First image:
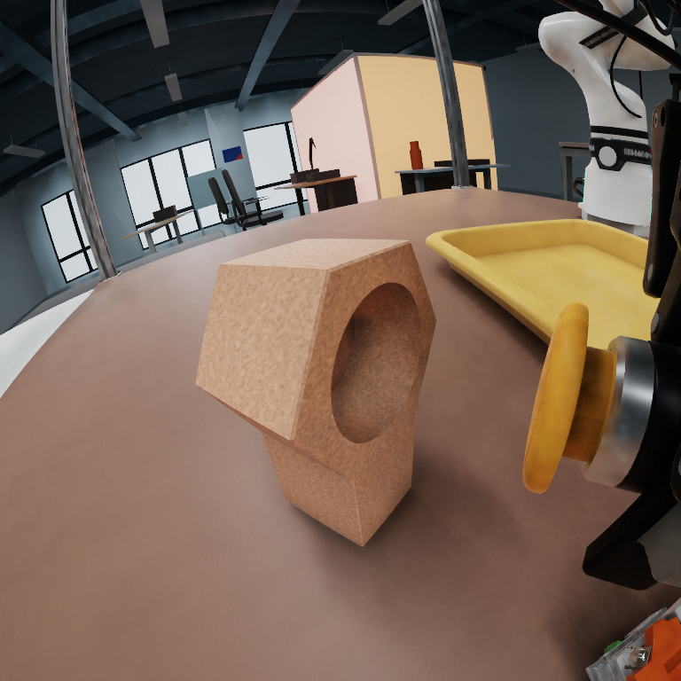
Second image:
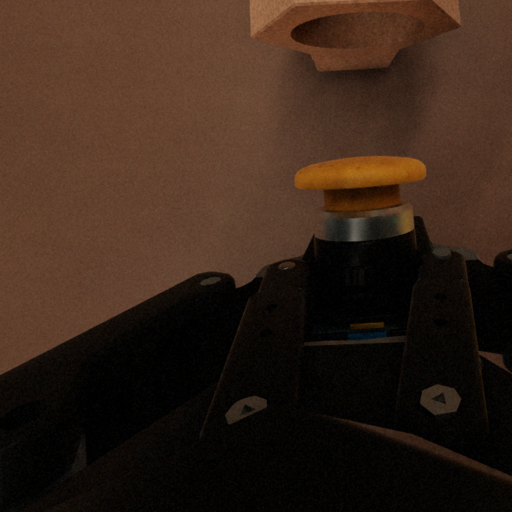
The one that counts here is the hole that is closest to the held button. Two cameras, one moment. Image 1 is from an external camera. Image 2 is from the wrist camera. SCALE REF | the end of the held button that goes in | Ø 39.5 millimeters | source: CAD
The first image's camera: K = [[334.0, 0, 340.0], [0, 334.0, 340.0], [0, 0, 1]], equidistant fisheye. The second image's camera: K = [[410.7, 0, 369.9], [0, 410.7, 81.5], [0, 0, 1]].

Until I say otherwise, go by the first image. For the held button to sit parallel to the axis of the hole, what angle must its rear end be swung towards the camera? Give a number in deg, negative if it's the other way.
-1

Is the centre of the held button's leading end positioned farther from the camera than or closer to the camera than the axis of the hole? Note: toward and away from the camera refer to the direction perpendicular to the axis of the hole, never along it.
closer

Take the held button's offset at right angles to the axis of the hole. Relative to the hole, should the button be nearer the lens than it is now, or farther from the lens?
Farther

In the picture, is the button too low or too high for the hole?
It's too high in the picture.

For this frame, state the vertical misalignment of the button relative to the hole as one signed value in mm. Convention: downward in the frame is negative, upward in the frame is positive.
+2.6 mm
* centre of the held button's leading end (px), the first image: (537, 392)
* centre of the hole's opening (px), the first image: (384, 365)
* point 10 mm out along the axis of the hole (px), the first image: (418, 374)
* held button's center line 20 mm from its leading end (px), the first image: (624, 412)
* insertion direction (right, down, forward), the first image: [-0.78, -0.19, 0.60]
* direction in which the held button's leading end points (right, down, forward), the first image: [-0.77, -0.17, 0.61]
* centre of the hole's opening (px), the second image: (358, 33)
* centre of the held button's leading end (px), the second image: (359, 156)
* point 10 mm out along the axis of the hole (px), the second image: (360, 62)
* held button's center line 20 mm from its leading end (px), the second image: (364, 225)
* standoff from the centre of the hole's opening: 40.0 mm
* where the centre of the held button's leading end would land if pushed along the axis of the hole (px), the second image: (350, 29)
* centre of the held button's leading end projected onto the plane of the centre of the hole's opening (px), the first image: (378, 353)

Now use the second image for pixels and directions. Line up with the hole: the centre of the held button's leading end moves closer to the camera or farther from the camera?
farther
